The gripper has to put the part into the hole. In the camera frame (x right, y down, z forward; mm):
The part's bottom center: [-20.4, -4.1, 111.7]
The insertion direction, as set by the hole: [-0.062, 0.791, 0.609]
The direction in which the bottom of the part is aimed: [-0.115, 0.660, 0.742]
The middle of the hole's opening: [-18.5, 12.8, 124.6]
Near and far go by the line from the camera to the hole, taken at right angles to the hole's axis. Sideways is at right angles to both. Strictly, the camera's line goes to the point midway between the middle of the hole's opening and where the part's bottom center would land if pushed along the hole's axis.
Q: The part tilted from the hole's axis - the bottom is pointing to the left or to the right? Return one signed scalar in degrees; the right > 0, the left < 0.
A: -1
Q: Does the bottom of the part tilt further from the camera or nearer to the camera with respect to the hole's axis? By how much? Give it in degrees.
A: further, 11°
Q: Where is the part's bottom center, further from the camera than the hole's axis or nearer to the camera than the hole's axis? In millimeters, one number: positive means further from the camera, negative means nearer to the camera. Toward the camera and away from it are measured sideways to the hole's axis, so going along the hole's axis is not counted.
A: 0.6
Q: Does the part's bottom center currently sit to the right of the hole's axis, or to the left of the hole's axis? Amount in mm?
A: left, 3.2 mm
